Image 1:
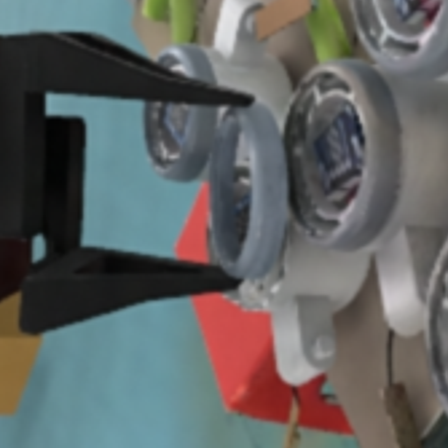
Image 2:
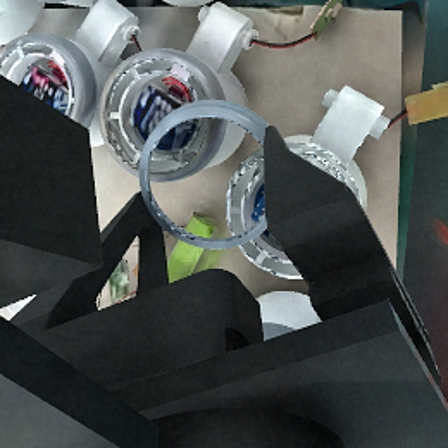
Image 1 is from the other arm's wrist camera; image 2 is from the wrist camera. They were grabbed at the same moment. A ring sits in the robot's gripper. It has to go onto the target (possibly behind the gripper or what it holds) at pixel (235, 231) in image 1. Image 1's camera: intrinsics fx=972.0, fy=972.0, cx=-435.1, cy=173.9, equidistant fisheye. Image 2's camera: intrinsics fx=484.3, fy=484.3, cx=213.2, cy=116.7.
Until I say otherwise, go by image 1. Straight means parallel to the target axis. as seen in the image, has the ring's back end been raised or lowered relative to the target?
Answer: it's been lowered.

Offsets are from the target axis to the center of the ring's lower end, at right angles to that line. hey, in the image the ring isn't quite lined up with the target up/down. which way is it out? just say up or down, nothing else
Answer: up

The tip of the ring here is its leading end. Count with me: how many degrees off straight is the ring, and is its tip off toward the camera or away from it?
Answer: 11 degrees, toward the camera.

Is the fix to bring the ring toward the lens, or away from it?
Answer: Away from the lens, 29.8 mm.

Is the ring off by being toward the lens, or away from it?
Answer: Toward the lens, 29.8 mm.

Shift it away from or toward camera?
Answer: Away
